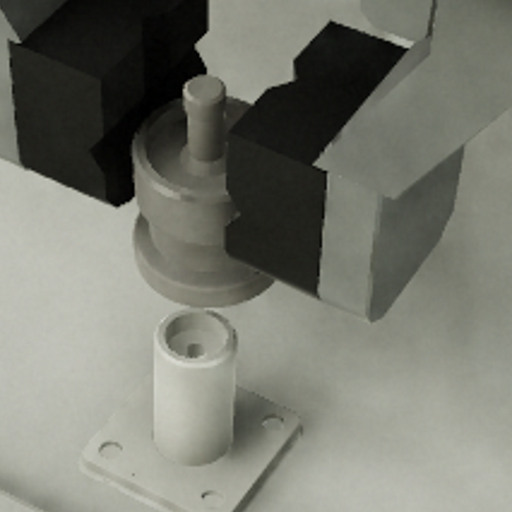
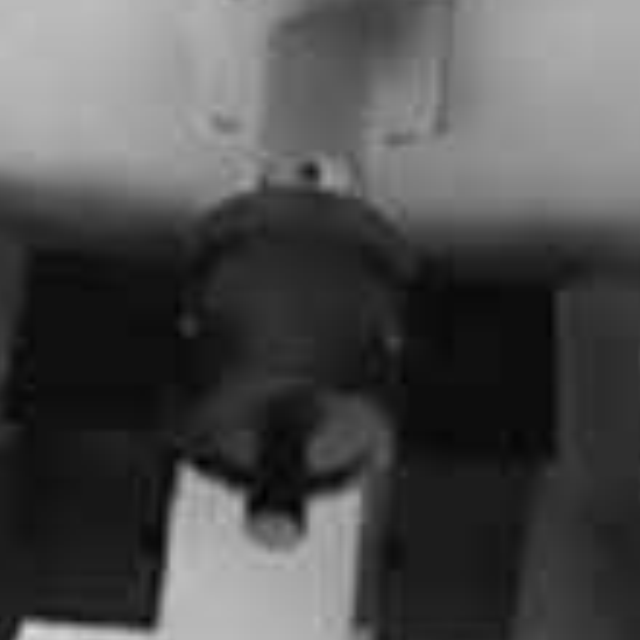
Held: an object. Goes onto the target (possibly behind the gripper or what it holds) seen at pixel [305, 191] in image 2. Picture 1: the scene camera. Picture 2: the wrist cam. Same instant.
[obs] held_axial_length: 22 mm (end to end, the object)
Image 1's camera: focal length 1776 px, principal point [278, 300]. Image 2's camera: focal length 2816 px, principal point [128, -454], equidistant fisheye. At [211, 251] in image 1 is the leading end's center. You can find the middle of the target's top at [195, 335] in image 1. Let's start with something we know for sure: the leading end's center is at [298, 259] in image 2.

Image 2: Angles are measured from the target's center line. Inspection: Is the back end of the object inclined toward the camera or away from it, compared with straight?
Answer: The back end is inclined 7° away from the camera.
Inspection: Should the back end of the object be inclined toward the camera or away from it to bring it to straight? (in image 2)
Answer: The back end should be inclined 7° toward the camera.
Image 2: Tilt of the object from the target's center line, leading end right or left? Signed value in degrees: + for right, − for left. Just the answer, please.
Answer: -1
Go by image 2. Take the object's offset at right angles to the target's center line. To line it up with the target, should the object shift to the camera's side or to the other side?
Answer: the other side
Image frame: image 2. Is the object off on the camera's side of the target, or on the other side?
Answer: the camera's side
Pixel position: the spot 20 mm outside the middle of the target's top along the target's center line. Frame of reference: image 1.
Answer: [200, 182]
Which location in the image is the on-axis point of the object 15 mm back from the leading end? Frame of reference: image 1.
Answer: [207, 143]
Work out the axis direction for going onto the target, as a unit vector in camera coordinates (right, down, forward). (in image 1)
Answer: [-0.05, 0.71, 0.70]
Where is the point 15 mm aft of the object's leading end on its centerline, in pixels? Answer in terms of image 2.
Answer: [282, 443]
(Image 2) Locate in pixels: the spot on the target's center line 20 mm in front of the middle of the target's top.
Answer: [281, 397]
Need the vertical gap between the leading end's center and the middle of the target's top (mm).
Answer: 9.6
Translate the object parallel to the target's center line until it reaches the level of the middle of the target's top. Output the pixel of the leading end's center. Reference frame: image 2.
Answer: [308, 165]
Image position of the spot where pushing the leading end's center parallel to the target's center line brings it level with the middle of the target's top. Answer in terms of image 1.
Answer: [208, 321]
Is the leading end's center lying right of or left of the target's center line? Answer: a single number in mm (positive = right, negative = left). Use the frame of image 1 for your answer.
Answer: 1.3
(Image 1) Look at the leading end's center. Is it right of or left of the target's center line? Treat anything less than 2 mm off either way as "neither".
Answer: neither
